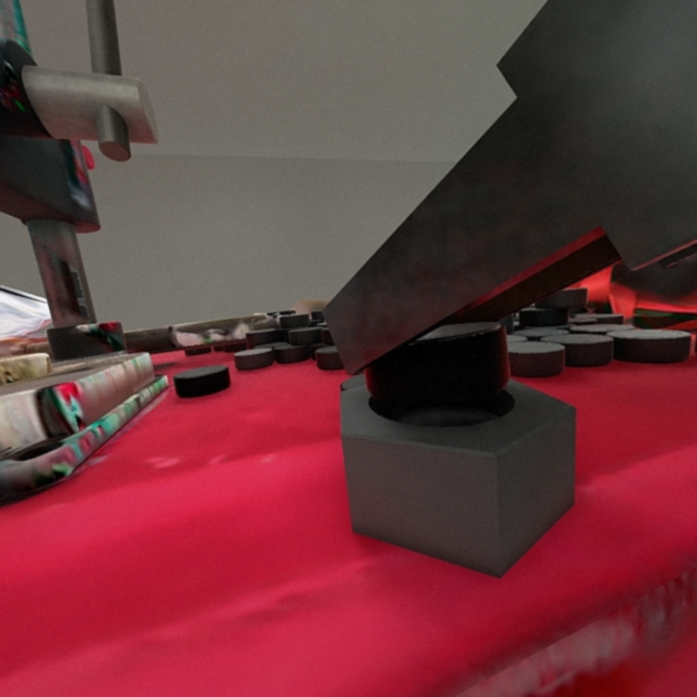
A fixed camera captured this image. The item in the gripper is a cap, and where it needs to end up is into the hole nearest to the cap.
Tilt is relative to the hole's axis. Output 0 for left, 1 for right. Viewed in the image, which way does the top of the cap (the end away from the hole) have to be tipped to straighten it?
1
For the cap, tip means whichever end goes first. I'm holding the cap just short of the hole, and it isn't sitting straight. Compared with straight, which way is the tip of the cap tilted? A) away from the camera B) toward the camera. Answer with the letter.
B
